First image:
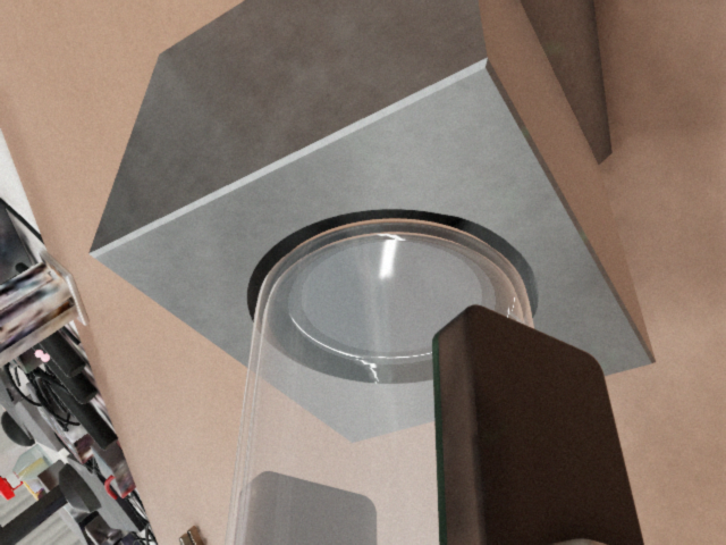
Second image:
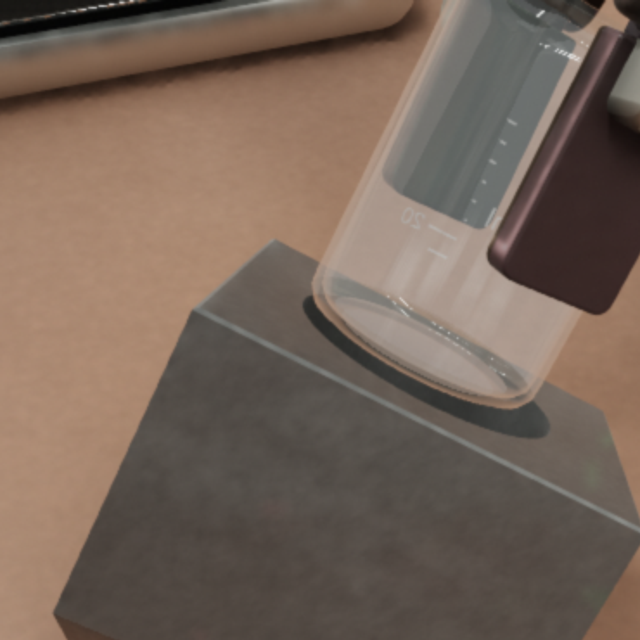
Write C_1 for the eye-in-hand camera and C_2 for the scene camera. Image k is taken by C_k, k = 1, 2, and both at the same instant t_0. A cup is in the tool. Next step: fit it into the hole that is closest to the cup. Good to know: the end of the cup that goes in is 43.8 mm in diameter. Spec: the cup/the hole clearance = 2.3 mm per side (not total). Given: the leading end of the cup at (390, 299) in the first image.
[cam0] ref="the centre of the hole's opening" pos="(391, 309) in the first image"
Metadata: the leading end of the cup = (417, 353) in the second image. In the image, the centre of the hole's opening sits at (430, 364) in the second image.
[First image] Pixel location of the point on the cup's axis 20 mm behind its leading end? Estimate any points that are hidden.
(394, 408)
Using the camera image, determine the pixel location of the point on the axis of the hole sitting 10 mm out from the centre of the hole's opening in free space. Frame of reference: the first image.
(392, 360)
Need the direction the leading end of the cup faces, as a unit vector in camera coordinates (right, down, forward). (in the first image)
[0.00, -0.77, 0.64]
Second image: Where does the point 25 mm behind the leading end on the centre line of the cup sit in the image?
(483, 228)
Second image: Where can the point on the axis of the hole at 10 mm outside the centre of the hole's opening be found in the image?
(456, 315)
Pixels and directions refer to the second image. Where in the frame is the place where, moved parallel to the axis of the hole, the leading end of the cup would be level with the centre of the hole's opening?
(416, 354)
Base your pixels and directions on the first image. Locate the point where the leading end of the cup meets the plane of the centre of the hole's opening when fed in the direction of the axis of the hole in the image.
(390, 298)
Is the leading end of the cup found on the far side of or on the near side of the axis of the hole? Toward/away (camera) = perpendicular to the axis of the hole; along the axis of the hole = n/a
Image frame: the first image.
near side
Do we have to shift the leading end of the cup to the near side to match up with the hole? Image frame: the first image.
no
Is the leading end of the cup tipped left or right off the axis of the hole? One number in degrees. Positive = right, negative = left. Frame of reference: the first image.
-1
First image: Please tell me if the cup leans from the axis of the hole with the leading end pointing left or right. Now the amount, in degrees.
1° left
